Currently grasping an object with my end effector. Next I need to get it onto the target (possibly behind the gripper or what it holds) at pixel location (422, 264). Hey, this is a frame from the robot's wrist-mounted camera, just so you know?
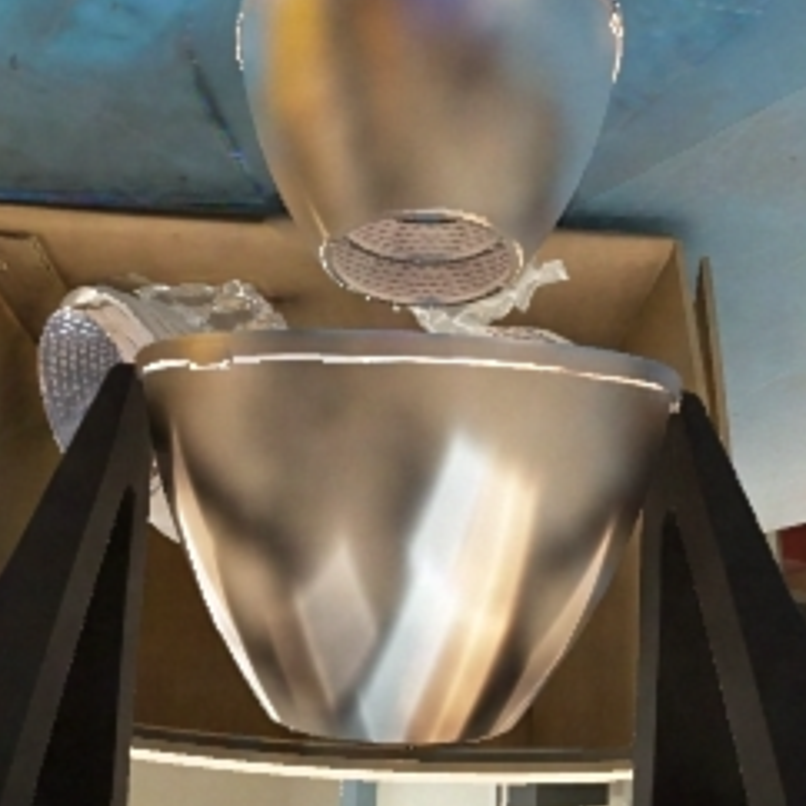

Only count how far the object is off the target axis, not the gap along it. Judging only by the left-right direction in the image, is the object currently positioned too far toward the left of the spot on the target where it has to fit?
Yes

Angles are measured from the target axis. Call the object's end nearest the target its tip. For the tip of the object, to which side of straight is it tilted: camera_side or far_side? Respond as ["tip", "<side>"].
["tip", "camera_side"]

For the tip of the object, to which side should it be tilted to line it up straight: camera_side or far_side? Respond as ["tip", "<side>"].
["tip", "far_side"]

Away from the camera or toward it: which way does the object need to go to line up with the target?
away

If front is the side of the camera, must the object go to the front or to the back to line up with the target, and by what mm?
To the back, 15 mm.
